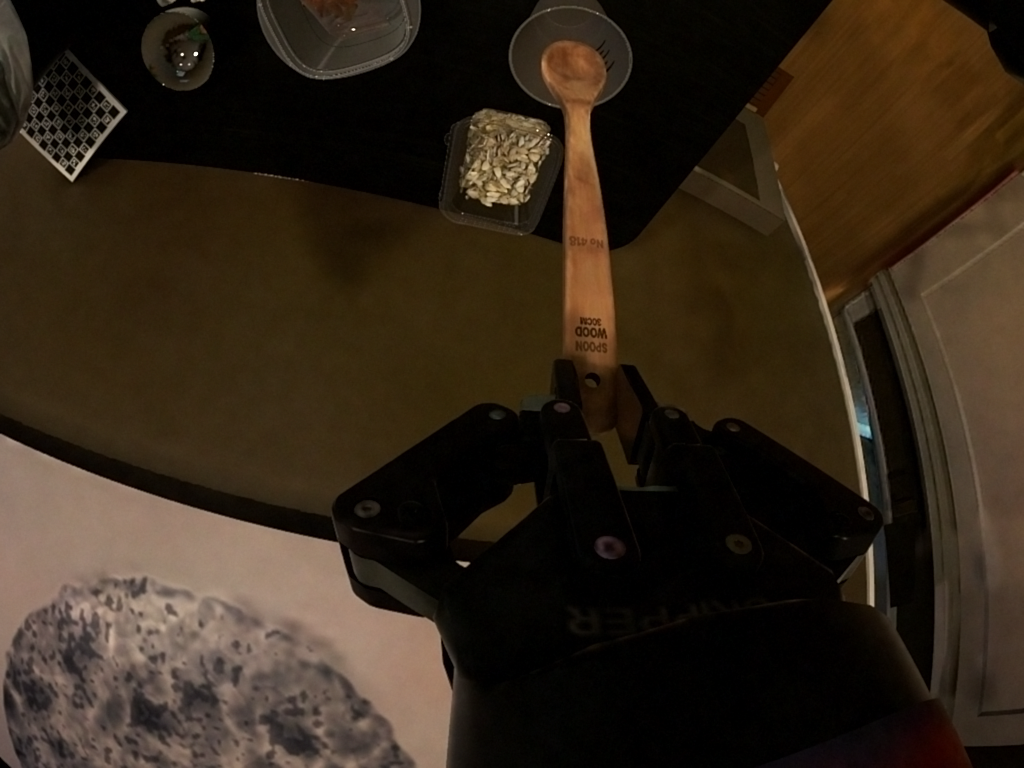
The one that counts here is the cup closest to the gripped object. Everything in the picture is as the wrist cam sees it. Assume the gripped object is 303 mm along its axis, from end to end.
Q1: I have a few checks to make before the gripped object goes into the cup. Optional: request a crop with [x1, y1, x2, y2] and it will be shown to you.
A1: [460, 0, 700, 240]
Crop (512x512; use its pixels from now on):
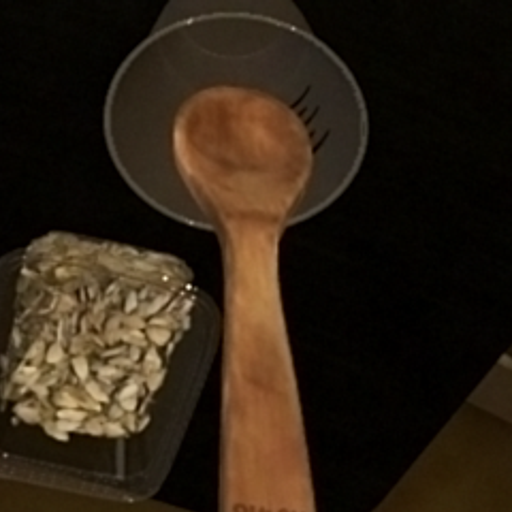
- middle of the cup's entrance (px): (236, 129)
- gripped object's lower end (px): (237, 93)
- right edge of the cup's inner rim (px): (362, 132)
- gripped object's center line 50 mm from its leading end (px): (243, 152)
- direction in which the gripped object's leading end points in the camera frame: [0.06, -0.93, 0.37]
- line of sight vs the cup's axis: 23°
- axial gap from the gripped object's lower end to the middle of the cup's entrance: 1.7 mm
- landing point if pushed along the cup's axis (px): (237, 92)
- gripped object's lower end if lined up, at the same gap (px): (236, 131)
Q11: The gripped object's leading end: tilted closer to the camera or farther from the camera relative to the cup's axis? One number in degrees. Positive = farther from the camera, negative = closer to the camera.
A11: -4
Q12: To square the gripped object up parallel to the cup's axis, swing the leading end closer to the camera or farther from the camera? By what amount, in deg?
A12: farther, 4°
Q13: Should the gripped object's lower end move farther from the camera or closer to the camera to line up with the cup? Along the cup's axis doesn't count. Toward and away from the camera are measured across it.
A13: farther
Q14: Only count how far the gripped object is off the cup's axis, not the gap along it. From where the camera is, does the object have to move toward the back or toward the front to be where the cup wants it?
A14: back
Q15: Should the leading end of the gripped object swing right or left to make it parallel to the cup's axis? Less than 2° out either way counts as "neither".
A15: neither
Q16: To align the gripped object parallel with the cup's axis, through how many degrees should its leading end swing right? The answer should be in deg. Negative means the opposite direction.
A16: 1
